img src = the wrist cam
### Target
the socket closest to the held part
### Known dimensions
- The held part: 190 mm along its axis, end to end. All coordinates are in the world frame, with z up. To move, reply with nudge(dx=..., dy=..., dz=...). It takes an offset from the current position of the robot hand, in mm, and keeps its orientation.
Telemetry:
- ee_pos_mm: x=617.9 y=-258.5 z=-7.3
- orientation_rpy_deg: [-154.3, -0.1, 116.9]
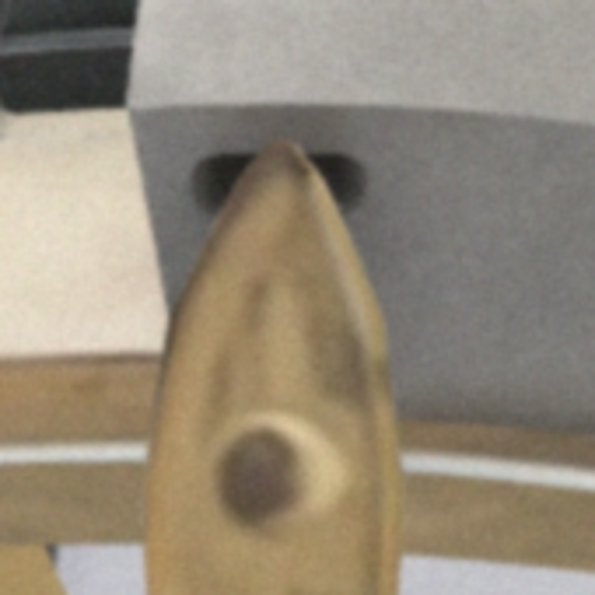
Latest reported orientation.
[-154.3, -0.1, 116.9]
